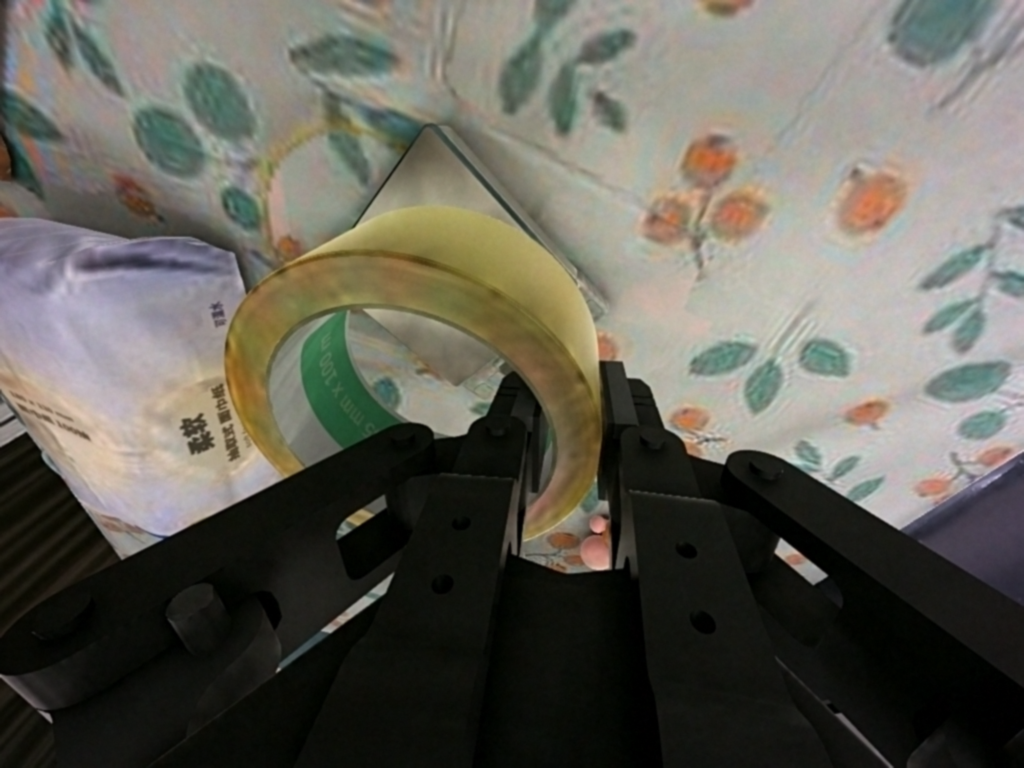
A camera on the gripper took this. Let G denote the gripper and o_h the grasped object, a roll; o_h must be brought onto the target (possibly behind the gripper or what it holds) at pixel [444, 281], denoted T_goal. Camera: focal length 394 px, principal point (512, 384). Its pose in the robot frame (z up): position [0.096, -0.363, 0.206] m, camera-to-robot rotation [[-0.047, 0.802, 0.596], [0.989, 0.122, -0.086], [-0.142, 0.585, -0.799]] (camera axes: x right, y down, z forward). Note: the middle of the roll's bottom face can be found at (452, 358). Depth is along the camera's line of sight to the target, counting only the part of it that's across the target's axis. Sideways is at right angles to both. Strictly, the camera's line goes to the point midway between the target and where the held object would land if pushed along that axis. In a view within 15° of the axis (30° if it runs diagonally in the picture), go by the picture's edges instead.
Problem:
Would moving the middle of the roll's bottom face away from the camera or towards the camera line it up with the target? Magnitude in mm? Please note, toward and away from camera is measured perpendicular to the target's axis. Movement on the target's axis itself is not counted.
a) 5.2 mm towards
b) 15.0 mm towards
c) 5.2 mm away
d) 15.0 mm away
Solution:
d

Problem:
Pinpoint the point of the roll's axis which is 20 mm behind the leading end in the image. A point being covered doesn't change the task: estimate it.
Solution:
(435, 391)

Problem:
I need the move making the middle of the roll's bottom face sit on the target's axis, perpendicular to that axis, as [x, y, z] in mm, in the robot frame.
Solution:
[3.2, -24.1, 0.0]

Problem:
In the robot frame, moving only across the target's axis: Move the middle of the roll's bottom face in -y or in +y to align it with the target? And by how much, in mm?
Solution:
24.1 mm -y

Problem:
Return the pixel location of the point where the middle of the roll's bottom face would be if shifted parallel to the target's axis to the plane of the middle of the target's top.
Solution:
(491, 280)

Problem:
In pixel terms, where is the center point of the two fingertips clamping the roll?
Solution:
(573, 398)

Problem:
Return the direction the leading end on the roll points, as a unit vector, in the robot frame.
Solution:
[0.01, 0.01, -1.00]

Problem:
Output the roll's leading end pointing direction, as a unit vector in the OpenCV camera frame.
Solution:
[0.15, -0.57, 0.80]
